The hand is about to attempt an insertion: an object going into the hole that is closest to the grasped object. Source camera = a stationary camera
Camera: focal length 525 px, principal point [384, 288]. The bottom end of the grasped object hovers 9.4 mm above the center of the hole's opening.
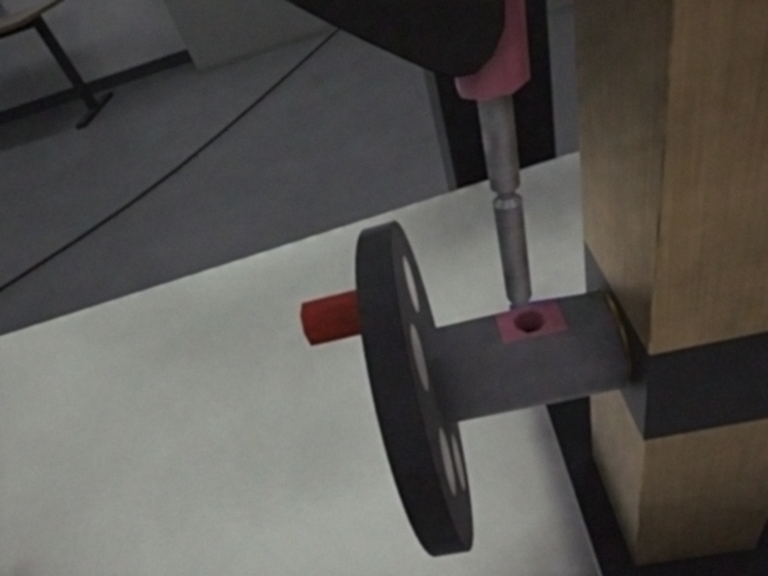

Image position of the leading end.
[520, 304]
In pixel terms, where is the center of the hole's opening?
[529, 321]
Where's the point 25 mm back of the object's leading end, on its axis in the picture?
[509, 222]
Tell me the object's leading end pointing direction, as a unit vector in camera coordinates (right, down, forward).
[0.25, 0.73, 0.64]
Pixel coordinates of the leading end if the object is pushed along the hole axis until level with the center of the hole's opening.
[524, 330]
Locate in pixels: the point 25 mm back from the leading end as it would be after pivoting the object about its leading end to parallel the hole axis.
[507, 221]
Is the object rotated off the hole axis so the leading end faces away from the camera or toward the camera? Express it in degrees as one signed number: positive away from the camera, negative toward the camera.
0
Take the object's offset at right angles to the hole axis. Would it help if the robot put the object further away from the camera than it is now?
Yes
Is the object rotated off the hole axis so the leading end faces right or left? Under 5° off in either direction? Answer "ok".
ok
